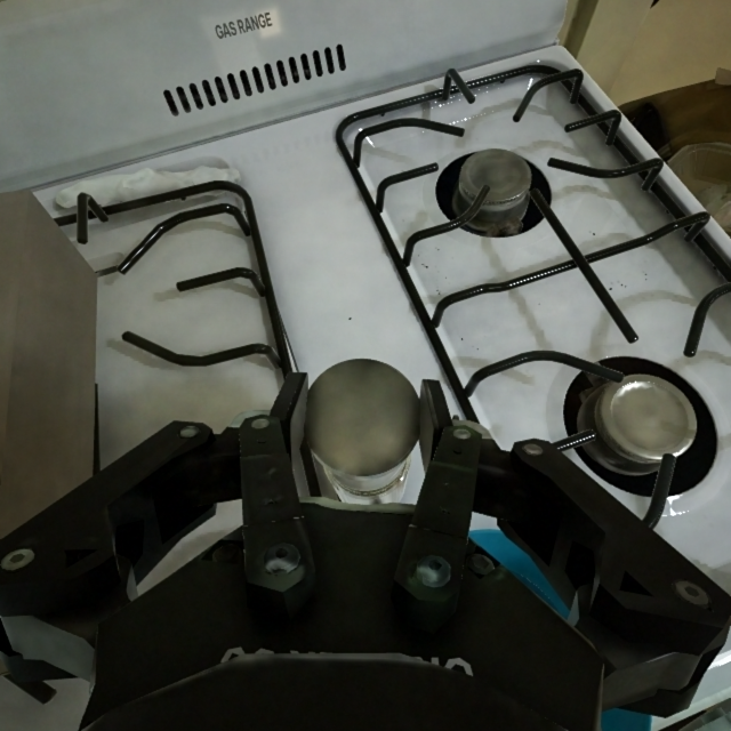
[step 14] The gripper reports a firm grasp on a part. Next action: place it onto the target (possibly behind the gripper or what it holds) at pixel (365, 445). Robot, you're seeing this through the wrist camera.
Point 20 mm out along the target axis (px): (363, 433)
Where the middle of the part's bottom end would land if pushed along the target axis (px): (364, 442)
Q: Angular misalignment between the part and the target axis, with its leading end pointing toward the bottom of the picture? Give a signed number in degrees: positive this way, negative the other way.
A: -3.6
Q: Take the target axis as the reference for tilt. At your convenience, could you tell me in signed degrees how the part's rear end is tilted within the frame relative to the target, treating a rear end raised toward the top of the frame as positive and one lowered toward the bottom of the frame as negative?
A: -3.6°
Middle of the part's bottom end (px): (361, 422)
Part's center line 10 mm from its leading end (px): (362, 416)
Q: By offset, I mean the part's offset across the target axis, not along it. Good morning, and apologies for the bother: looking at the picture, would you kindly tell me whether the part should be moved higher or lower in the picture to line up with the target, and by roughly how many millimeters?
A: Lower, by 1.6 mm
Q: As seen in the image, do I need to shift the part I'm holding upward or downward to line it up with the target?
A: downward
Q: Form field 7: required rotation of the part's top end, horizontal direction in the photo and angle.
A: Left, 4.4°
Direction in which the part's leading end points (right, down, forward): [-0.04, 0.35, 0.93]
